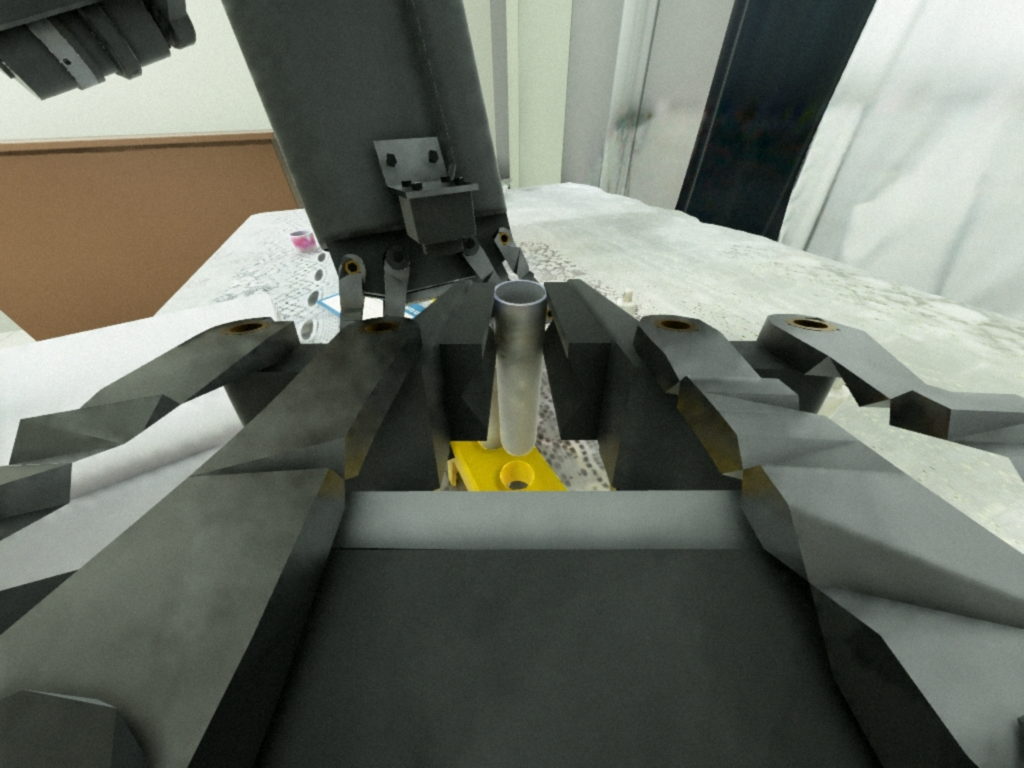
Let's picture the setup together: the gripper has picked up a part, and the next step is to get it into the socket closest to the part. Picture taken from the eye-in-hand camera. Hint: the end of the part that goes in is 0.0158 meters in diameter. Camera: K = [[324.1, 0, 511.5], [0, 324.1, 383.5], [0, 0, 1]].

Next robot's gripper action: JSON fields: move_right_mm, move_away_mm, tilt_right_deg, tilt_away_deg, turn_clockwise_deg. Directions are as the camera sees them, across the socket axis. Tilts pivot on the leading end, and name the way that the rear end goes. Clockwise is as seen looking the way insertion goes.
{"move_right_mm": -0.7, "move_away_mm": -2.0, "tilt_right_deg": -1, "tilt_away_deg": 2, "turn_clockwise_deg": 0}
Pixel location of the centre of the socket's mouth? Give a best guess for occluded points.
(517, 474)
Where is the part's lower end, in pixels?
(518, 446)
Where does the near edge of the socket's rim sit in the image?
(517, 489)
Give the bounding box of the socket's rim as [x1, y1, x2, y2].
[501, 461, 533, 489]
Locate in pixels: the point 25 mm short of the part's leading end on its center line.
(518, 408)
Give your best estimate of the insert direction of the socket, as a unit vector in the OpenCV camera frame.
[0.02, 0.76, 0.65]
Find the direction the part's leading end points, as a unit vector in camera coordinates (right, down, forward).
[0.00, 0.74, 0.67]
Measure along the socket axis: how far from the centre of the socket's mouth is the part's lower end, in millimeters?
20 mm
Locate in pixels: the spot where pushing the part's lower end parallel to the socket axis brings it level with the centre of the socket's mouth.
(518, 471)
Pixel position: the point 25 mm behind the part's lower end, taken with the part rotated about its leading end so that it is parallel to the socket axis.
(517, 407)
